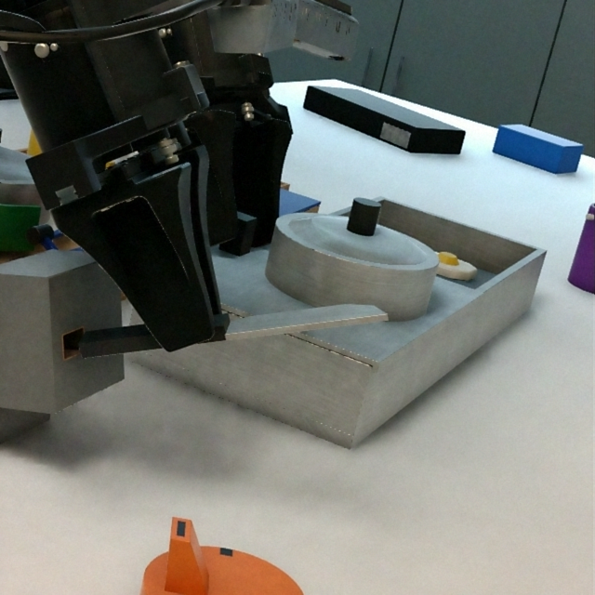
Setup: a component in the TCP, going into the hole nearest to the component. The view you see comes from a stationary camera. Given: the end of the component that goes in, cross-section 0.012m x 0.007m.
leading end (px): (83, 344)
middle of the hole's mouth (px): (73, 343)
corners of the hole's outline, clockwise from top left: (63, 335), (83, 327), (84, 350), (64, 359)
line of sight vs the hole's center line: 57°
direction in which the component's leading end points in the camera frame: [-0.98, 0.13, 0.18]
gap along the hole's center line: 6 mm
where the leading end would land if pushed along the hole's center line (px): (70, 343)

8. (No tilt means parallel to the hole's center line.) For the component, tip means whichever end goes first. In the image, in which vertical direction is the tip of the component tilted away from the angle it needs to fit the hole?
Down

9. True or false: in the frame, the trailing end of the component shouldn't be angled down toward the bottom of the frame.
False

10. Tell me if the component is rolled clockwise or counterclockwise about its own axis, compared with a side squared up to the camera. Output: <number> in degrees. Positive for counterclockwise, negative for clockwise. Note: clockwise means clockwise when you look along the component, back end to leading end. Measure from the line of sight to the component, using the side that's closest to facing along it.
24

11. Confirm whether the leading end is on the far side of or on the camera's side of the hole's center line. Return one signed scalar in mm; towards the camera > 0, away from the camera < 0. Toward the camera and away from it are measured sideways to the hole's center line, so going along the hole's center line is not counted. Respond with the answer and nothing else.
2

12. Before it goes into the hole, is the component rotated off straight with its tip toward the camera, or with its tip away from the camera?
It's rotated with its tip toward the camera.

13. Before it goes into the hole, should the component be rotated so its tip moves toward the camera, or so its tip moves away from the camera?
It should be rotated so its tip moves away from the camera.

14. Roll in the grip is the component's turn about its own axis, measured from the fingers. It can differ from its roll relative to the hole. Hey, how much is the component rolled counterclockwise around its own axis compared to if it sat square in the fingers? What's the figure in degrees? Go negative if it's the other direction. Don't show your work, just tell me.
11

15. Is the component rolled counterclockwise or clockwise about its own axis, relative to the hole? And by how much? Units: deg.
13° counterclockwise

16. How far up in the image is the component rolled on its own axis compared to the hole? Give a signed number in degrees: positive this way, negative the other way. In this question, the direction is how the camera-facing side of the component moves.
-13

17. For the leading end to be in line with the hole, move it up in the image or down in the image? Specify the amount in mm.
0 mm
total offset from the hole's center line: 2 mm
